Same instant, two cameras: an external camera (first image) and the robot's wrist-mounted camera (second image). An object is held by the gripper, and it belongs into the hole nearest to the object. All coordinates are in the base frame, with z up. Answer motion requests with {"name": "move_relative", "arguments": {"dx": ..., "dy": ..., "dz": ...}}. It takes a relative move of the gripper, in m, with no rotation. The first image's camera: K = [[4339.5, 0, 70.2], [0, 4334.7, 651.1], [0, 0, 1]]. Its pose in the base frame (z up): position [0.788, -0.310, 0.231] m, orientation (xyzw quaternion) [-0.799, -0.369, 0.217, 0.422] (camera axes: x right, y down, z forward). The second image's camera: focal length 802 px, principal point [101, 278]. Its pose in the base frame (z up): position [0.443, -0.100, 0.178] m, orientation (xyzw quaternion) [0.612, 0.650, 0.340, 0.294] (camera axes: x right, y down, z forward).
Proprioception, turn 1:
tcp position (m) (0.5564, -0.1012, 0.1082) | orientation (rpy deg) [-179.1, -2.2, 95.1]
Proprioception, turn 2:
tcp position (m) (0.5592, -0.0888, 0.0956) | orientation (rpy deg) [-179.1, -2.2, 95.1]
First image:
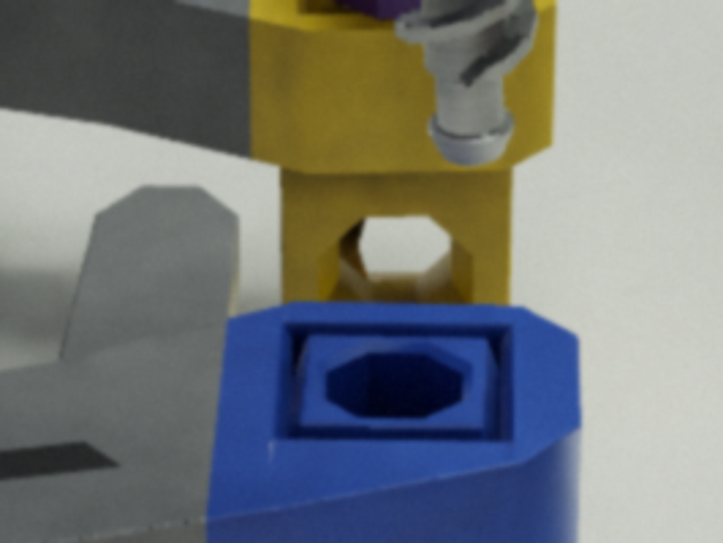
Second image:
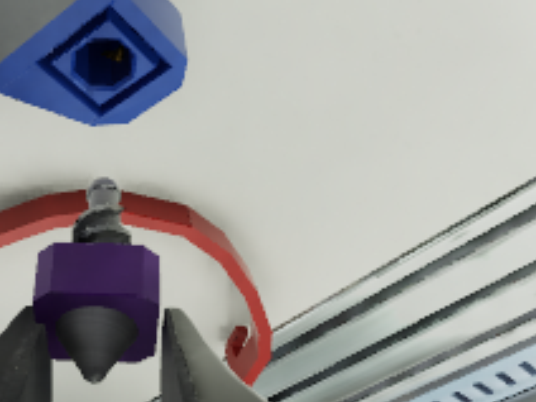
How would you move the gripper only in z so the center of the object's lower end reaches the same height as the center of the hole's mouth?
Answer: {"name": "move_relative", "arguments": {"dx": 0.0000, "dy": 0.0000, "dz": -0.0252}}

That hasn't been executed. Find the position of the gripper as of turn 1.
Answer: (0.5564, -0.1012, 0.1082)

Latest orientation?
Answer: [-179.1, -2.2, 95.1]

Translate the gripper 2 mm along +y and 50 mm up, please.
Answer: {"name": "move_relative", "arguments": {"dx": 0.0000, "dy": 0.0020, "dz": 0.0500}}
